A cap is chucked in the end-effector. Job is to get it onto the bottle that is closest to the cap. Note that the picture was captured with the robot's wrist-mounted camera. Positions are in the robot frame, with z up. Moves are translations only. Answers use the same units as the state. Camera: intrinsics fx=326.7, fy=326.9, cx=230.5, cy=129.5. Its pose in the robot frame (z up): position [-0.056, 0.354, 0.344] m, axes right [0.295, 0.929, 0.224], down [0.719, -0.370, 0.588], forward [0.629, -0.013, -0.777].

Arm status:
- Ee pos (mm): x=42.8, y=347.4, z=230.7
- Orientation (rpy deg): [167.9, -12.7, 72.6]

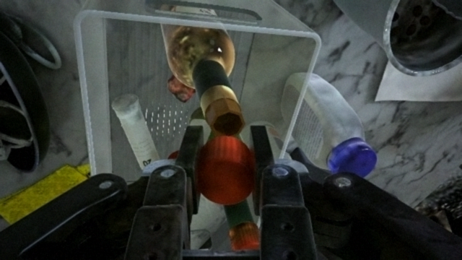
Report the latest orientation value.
[167.9, -12.7, 72.6]

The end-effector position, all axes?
x=42.8, y=347.4, z=230.7
